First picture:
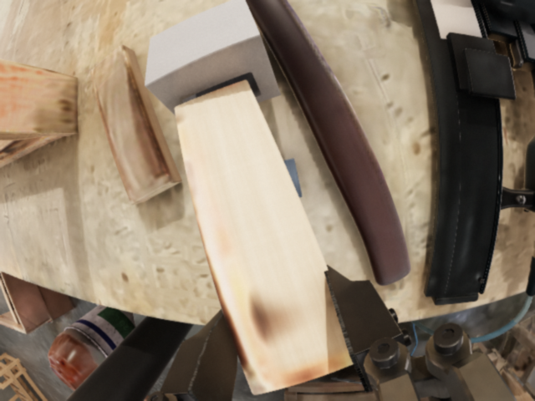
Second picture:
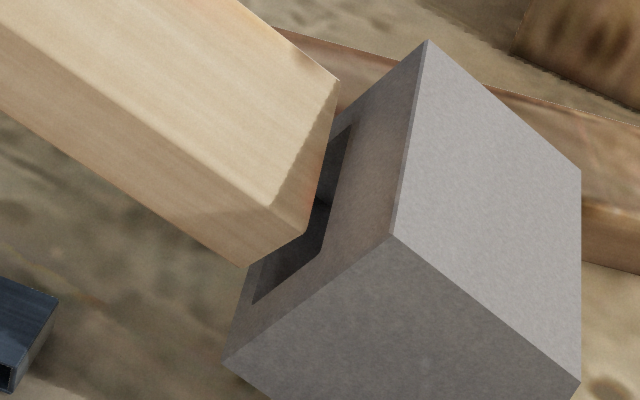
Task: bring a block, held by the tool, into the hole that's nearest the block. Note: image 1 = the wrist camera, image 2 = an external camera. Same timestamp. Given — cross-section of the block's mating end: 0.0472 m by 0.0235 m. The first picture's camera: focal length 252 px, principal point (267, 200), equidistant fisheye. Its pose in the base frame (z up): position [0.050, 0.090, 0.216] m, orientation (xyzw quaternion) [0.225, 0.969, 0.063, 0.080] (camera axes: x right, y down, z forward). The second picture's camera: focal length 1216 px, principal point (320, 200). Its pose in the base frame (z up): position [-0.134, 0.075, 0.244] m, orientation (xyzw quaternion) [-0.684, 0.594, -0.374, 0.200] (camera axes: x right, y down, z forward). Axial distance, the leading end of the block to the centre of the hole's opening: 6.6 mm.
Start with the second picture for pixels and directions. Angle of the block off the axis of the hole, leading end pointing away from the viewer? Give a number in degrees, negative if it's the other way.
7
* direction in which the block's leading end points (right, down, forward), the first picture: [-0.32, -0.88, 0.36]
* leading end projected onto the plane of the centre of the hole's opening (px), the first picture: (213, 96)

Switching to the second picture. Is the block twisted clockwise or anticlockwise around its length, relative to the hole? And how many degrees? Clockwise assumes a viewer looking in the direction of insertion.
clockwise, 8 degrees

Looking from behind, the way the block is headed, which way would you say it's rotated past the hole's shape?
Clockwise.
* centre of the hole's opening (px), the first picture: (222, 96)
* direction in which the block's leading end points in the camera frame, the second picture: [0.74, 0.53, 0.42]
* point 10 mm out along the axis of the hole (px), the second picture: (270, 185)
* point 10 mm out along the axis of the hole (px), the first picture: (224, 107)
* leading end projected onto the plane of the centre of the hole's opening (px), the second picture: (315, 191)
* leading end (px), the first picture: (214, 104)
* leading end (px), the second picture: (294, 174)
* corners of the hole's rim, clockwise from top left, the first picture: (181, 100), (251, 71), (261, 95), (198, 119)
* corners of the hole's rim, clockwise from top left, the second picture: (289, 175), (352, 122), (320, 253), (250, 307)

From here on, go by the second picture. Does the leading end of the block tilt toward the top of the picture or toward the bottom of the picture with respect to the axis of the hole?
up

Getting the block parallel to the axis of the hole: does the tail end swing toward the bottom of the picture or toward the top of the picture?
up
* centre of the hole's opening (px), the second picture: (303, 211)
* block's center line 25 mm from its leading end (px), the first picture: (223, 132)

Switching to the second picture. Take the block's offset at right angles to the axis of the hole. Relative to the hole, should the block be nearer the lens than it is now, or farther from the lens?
Nearer

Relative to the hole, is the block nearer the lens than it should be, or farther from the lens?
Farther
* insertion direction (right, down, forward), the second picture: [0.75, 0.58, 0.32]

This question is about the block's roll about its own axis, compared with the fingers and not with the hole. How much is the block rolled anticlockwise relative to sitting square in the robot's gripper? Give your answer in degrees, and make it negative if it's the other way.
-9

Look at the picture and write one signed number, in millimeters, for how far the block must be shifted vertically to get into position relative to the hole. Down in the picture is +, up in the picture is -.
+5.4 mm

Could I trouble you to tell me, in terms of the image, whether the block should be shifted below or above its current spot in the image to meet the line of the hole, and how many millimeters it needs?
Below, 5.4 mm
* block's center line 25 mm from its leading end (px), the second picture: (210, 114)

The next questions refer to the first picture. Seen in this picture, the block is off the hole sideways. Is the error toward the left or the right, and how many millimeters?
Toward the left, 5.5 mm

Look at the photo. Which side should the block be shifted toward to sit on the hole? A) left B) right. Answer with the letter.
B
